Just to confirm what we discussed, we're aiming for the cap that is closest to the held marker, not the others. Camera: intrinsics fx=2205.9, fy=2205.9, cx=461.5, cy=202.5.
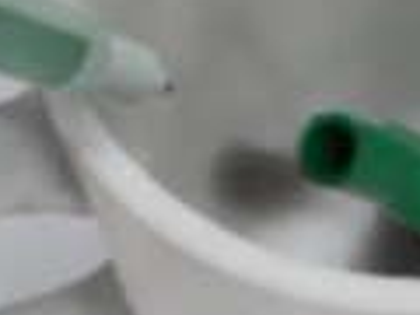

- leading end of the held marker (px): (169, 88)
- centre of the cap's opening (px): (329, 148)
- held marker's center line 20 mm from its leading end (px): (81, 55)
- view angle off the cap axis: 26 degrees
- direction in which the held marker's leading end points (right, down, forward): [0.37, 0.13, 0.92]
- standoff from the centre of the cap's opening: 34 mm
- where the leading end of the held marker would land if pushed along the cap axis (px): (291, 135)
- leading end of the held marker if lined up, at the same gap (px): (210, 102)

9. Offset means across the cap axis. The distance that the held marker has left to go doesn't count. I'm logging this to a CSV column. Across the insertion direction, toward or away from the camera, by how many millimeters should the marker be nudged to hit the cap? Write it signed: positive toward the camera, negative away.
6

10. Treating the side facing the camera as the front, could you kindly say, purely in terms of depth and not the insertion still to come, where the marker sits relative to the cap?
Behind it

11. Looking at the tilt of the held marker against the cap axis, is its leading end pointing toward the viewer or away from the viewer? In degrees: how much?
1 degree toward

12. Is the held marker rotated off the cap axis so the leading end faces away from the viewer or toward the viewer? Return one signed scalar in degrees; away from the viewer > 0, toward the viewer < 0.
-1

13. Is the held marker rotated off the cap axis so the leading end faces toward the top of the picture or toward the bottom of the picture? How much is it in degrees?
0 degrees
